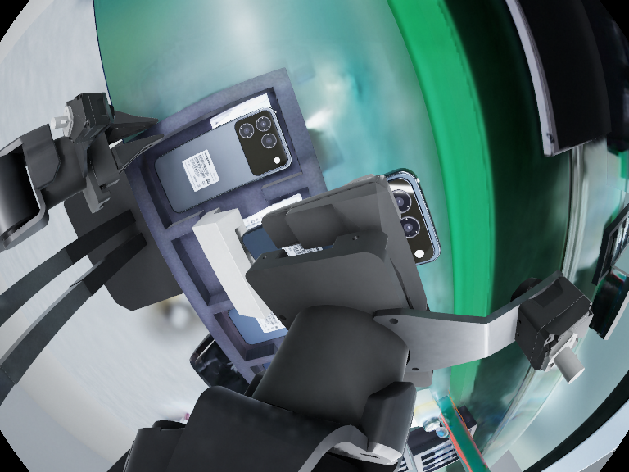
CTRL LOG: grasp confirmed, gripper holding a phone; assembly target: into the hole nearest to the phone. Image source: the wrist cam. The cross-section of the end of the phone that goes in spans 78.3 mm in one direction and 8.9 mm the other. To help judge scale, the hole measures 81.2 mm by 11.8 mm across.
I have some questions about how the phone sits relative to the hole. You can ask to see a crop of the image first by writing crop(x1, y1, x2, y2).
crop(200, 120, 550, 470)
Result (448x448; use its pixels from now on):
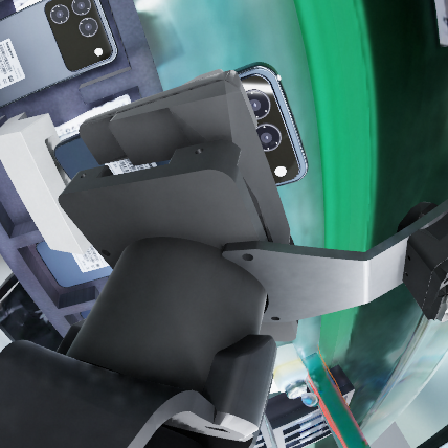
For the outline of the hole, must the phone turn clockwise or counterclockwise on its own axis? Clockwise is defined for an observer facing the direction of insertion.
Clockwise
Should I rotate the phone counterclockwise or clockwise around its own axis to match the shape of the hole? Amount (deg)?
6° clockwise
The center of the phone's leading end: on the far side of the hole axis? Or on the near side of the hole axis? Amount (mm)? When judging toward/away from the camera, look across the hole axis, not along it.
5 mm to the near side
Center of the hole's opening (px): x=69, y=181
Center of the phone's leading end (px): x=79, y=187
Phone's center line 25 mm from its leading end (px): x=104, y=180
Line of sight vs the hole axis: 44°
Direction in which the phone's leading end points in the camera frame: [-0.82, 0.28, 0.50]
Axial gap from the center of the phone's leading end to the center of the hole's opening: 17 mm
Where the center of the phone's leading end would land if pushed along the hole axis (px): x=65, y=187
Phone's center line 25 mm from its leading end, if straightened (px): x=105, y=187
